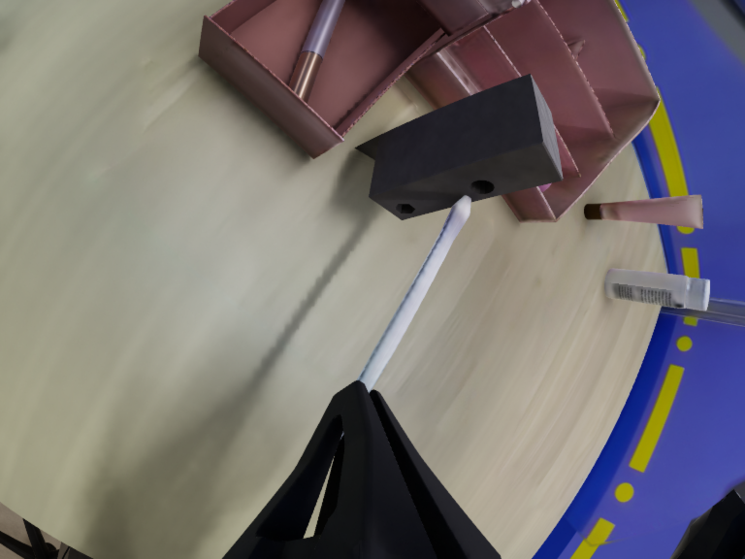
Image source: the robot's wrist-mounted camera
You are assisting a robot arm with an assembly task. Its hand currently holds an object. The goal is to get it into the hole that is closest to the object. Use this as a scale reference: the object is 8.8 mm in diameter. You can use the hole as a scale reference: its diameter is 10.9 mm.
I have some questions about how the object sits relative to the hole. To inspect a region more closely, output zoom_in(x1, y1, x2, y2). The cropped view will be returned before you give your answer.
zoom_in(390, 170, 510, 290)
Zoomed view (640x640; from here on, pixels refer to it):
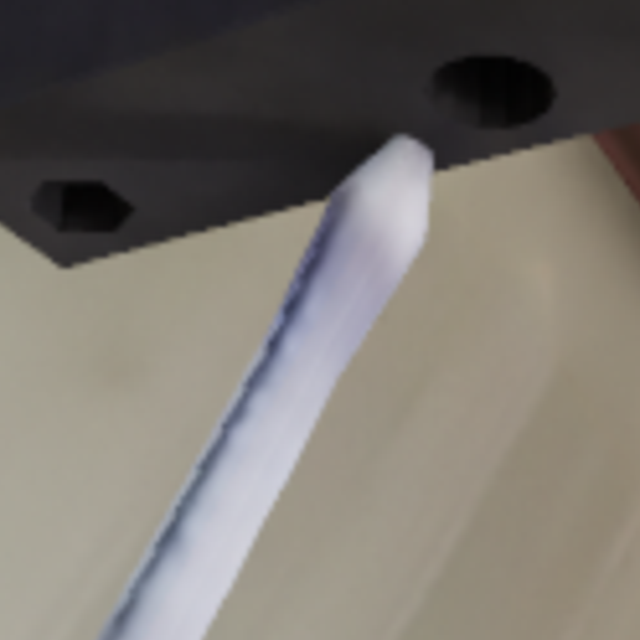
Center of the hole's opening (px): (490, 92)
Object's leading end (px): (411, 151)
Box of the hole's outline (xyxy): [425, 54, 555, 128]
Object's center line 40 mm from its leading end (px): (209, 528)
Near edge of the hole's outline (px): (492, 54)
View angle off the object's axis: 55°
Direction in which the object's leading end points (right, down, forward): [0.50, -0.82, 0.28]

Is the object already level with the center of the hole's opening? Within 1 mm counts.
Yes
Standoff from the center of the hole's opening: 0.7 mm
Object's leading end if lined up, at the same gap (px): (490, 99)
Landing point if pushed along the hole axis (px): (411, 144)

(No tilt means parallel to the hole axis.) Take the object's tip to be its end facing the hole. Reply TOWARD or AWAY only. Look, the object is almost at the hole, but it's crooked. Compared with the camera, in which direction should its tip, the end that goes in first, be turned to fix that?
TOWARD

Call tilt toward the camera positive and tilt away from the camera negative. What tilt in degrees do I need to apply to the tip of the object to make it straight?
+6°

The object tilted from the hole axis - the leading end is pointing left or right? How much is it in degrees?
Right, 21°

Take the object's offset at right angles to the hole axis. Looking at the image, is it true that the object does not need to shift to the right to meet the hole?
No

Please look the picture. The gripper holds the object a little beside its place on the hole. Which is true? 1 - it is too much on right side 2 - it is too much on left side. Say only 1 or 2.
2

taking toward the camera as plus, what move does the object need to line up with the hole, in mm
+8.4 mm
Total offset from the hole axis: 10.7 mm
